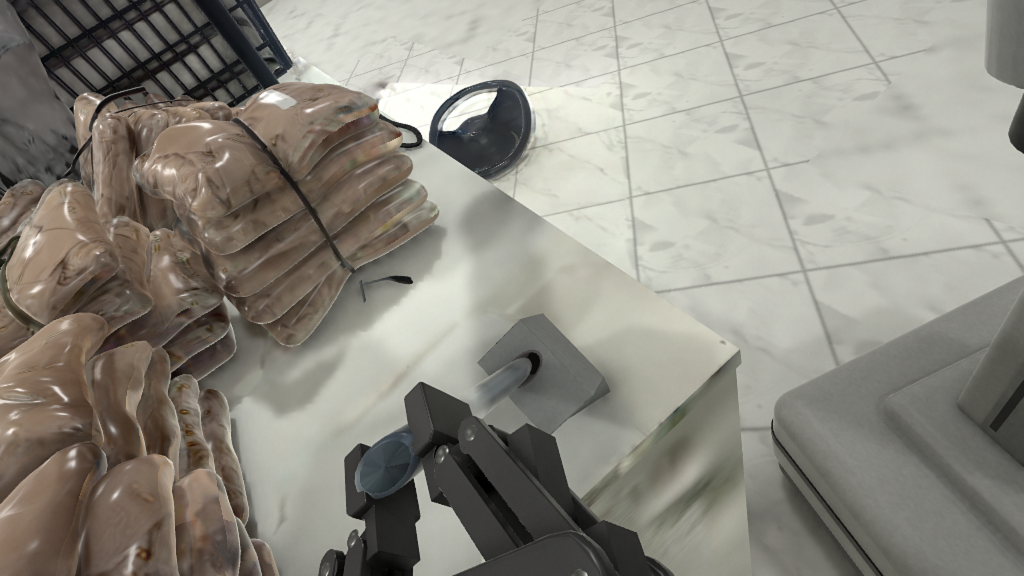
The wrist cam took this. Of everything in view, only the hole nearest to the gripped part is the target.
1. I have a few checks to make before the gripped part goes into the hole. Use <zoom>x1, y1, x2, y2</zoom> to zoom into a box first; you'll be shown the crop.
<zoom>440, 320, 560, 440</zoom>
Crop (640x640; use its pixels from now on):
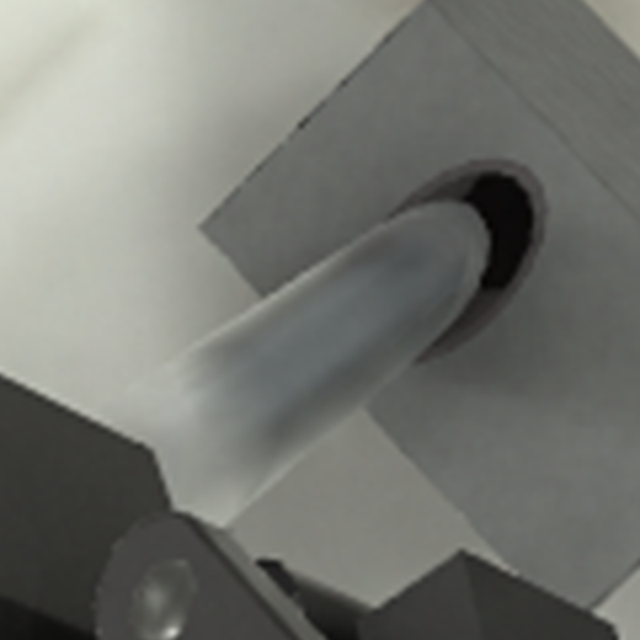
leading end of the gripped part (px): (407, 283)
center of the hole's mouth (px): (445, 262)
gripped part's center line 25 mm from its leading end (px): (338, 335)
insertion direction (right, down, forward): [0.26, -0.01, 0.97]
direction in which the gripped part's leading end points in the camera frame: [0.25, -0.02, 0.97]
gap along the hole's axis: 3 mm
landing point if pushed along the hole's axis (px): (416, 278)

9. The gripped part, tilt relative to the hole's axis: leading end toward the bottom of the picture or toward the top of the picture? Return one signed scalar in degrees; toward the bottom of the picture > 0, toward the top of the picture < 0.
-1

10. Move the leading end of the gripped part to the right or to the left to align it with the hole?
right

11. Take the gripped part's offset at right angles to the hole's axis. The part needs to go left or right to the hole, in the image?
Right

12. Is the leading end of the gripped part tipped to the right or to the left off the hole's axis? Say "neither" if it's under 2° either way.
neither

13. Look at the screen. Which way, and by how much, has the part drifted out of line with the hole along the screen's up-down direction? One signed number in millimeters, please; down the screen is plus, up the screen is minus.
+2 mm

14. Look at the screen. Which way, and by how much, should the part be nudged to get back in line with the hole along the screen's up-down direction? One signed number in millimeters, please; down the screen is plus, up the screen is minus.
-2 mm
